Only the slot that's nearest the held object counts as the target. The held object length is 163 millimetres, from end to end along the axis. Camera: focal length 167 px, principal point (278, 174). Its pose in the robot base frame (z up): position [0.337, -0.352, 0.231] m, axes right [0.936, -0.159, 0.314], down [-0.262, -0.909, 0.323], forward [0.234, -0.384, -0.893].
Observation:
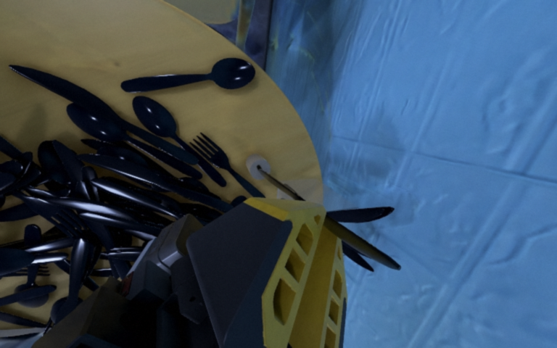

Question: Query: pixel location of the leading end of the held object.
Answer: (260, 171)
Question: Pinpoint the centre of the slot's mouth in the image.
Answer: (260, 170)
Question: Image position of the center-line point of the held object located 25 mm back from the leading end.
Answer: (267, 176)
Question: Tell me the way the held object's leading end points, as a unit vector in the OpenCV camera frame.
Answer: [-0.41, -0.24, 0.88]
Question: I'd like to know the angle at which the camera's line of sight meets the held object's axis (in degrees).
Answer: 23
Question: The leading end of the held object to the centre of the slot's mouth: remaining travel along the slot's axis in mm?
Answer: Unclear at this size: roughly 0 to 20 mm. A closer look would settle it.
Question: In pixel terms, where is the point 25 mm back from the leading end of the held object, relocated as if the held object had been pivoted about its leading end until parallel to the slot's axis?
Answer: (265, 178)
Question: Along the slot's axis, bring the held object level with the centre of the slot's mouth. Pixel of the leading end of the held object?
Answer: (258, 168)
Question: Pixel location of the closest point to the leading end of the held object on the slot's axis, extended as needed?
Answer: (262, 173)
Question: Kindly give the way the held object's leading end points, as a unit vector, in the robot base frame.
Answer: [-0.11, -0.05, -0.99]
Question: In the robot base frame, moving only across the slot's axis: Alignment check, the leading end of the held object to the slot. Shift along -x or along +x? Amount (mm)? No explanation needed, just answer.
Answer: 3 mm +x
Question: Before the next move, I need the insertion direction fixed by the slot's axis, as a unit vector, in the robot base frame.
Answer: [0.00, 0.00, -1.00]
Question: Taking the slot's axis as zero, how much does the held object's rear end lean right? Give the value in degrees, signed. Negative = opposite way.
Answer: 6
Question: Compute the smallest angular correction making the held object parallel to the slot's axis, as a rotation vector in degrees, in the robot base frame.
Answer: [3, -6, 0]
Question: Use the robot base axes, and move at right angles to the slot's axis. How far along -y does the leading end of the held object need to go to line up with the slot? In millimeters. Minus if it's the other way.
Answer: 3
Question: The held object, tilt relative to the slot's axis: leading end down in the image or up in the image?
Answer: Down
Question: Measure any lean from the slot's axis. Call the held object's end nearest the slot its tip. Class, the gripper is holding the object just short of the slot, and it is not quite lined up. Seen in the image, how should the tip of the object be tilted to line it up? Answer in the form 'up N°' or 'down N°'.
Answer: up 4°
